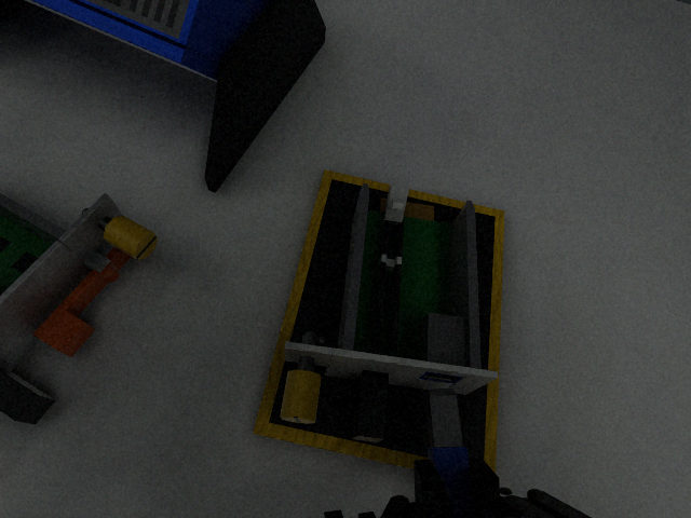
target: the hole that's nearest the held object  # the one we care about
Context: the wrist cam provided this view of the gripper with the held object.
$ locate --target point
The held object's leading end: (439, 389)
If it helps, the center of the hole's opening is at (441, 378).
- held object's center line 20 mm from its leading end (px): (445, 439)
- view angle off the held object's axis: 82.5°
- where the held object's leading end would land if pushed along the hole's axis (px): (439, 376)
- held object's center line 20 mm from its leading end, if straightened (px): (439, 438)

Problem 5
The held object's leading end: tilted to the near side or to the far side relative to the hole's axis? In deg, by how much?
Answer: 5.3° to the near side

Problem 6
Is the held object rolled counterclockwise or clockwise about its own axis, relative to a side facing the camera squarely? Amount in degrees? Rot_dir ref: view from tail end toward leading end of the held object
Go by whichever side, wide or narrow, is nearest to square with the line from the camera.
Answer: 13.1° clockwise

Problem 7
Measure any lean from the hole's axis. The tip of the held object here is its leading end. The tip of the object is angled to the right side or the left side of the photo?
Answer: It is angled to the left side.
